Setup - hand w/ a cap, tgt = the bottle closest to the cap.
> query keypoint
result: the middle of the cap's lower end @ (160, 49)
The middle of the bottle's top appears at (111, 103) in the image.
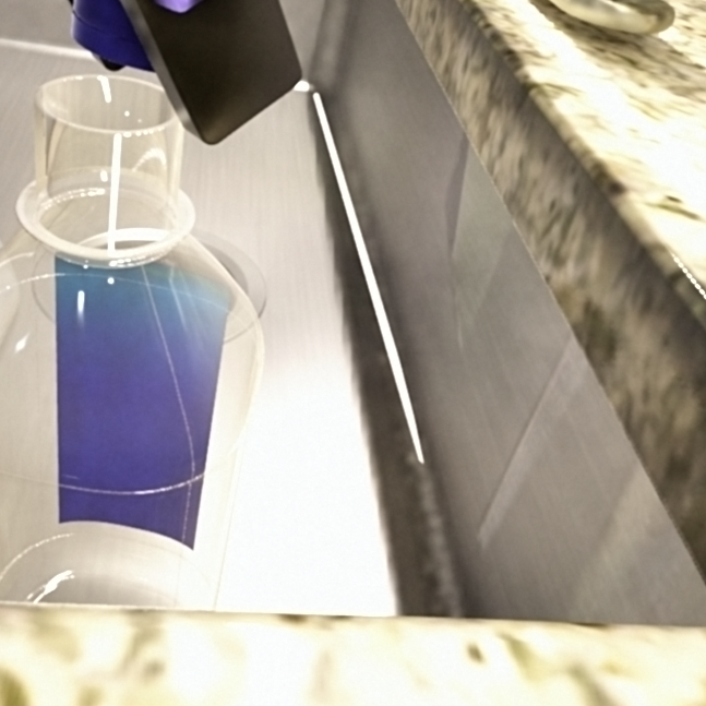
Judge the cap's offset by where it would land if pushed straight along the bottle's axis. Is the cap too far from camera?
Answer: Yes
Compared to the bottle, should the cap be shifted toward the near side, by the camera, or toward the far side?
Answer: Toward the near side, 6.8 mm.
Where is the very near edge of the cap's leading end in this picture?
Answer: (161, 75)
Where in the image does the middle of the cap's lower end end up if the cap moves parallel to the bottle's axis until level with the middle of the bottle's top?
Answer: (157, 92)
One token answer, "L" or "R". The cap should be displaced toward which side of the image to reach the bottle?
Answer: L
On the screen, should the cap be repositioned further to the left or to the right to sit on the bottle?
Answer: It should be repositioned further to the left.
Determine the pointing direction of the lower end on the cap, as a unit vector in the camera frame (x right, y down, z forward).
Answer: [-0.23, 0.84, 0.49]
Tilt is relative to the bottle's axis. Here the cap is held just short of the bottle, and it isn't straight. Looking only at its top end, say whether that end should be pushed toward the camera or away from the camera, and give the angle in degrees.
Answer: Toward the camera, 4°
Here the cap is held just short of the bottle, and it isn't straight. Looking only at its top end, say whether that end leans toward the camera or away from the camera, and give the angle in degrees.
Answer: Away from the camera, 4°
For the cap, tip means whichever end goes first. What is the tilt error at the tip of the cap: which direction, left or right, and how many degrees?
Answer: Left, 4°
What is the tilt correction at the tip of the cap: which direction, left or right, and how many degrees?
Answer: Right, 4°
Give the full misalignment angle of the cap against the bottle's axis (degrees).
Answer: 6
